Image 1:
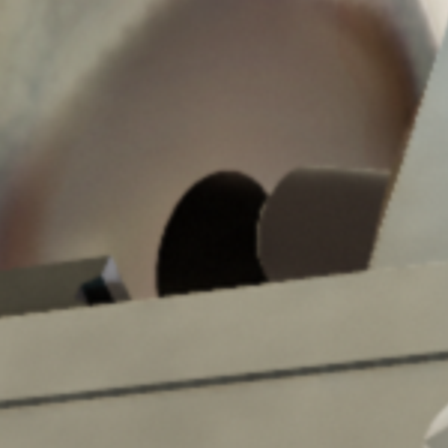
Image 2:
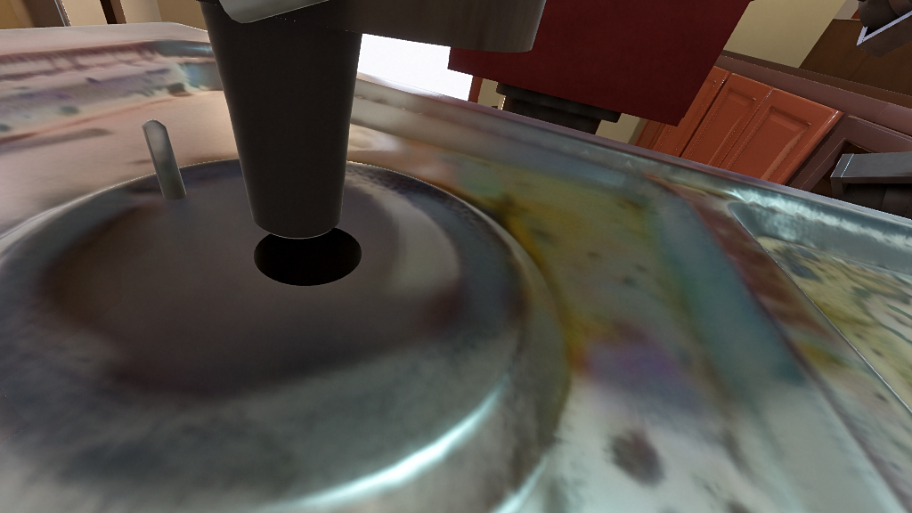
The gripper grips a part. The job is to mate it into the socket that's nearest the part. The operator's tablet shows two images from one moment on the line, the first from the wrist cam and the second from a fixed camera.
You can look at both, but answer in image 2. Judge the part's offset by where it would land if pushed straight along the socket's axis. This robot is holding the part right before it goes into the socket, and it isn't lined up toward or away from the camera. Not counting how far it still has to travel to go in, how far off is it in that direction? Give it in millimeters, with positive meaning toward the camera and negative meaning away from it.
+5.1 mm
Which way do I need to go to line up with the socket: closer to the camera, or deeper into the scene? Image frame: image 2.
Deeper into the scene.
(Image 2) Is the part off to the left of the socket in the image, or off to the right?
It's off to the left.
